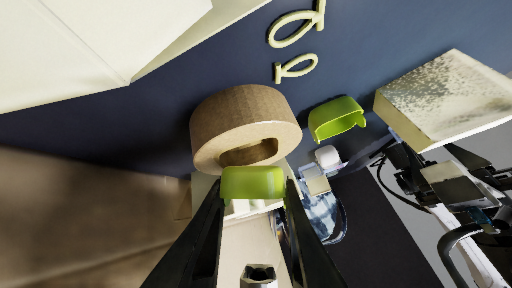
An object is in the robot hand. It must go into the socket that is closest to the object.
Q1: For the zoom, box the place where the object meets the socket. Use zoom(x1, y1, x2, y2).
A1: zoom(160, 110, 290, 240)
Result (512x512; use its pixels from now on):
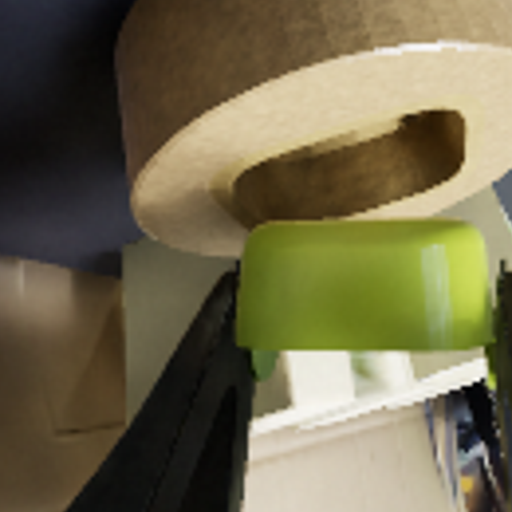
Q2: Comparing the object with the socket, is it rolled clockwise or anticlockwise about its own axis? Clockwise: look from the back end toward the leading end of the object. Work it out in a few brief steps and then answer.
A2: Across its leading end, its midline runs from (274, 222) to (472, 216)
Matched to the socket, that would run from (269, 222) to (472, 217)
So it's rolled about 8° anticlockwise
Answer: Anticlockwise
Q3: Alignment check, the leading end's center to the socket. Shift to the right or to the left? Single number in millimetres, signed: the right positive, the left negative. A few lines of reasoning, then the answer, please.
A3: Leading end at (370, 219), socket at (358, 177)
Gap along the axis ≈ 10.5 mm
Pushed straight in, it lands at (356, 172)
Its miss has a component of 1.2 px to the left
Scale that way ≈ 4.8 px/mm
Offset = 1.2 / 4.8 = 0.2 mm
Answer: 0.2
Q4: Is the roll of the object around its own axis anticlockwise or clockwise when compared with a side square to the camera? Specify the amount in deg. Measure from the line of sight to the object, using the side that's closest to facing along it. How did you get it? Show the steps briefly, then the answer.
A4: Across its leading end, its midline runs from (274, 222) to (472, 216)
Square to the camera, that would run from (268, 221) to (471, 217)
So it's rolled about 13° anticlockwise
Answer: Anticlockwise, 13°
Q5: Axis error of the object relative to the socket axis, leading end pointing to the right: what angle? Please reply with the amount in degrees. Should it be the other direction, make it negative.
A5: 16
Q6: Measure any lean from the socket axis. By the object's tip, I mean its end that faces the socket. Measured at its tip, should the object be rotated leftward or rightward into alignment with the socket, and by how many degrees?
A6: Leftward, 16°
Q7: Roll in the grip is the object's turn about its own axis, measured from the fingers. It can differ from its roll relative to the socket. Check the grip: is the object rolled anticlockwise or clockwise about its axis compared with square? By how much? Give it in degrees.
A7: Anticlockwise, 7°
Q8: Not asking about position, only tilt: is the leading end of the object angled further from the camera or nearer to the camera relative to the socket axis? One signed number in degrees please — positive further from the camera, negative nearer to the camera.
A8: -16
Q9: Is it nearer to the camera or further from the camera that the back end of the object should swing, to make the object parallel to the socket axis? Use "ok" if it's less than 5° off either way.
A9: Nearer
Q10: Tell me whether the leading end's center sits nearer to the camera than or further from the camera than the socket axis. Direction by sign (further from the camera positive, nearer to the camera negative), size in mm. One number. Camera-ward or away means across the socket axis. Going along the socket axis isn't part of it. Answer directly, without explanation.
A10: -3.0
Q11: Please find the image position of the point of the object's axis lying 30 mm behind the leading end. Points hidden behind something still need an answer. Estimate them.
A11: (373, 378)
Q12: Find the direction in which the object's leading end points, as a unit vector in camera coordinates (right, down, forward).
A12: [-0.02, -0.98, 0.17]
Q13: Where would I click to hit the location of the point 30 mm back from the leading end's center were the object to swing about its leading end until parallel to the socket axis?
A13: (416, 375)
